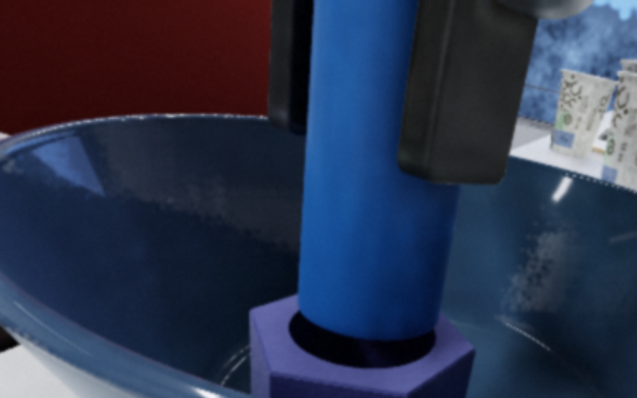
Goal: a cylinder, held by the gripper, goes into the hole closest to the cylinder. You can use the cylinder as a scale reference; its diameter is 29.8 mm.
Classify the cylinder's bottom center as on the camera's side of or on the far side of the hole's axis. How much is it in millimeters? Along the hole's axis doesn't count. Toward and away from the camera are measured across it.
3.9 mm to the far side

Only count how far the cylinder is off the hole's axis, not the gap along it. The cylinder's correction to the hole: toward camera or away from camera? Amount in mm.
Toward camera, 3.9 mm.

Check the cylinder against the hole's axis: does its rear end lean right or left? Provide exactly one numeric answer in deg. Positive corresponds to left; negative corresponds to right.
-1

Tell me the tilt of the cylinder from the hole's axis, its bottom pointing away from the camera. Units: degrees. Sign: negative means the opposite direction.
-3

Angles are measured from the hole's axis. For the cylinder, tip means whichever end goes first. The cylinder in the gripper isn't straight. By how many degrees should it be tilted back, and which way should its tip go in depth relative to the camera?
3°, tip away from the camera
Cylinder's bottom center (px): (370, 309)
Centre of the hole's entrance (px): (365, 328)
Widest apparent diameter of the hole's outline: 148 px
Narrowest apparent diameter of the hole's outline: 70 px
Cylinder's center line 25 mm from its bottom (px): (384, 194)
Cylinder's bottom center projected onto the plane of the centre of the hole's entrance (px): (369, 320)
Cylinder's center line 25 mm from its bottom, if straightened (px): (382, 195)
